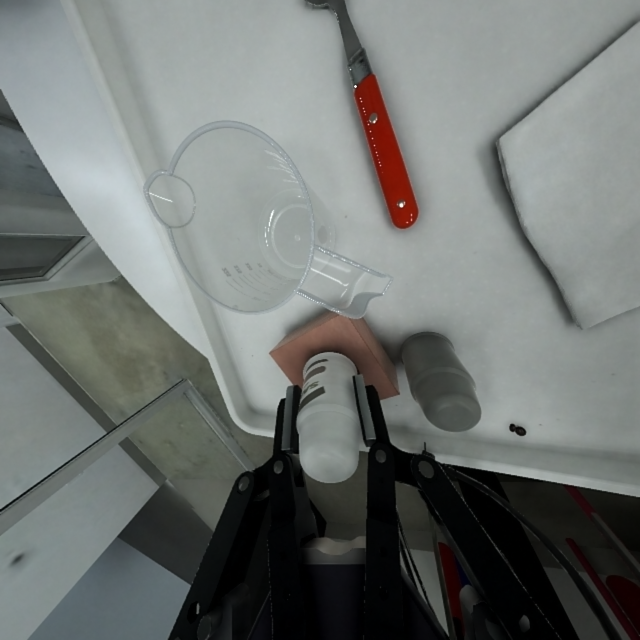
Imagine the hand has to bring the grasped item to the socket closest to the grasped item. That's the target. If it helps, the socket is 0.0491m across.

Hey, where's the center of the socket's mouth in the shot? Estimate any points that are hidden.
x=332, y=375
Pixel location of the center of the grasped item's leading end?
x=329, y=373
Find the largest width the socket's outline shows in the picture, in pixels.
57 px
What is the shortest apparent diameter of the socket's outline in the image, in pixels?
44 px
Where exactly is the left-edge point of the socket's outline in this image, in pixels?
x=306, y=365
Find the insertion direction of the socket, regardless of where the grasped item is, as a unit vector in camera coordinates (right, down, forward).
[0.27, -0.37, 0.89]
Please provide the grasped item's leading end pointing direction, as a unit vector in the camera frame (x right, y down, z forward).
[0.06, -0.39, 0.92]
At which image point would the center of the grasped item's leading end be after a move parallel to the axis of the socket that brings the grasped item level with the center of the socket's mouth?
x=331, y=368
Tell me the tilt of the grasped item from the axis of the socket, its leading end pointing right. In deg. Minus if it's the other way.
-12
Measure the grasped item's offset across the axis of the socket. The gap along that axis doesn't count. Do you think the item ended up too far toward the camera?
Yes
